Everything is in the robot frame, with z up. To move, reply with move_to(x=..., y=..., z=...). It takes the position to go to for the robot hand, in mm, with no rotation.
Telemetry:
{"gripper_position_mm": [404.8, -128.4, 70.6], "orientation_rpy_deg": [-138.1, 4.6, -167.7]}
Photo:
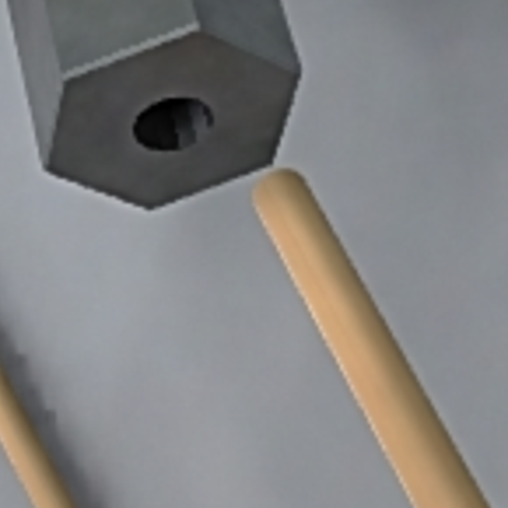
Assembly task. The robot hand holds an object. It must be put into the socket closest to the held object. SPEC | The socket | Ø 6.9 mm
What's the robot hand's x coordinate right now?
404.8 mm
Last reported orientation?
[-138.1, 4.6, -167.7]
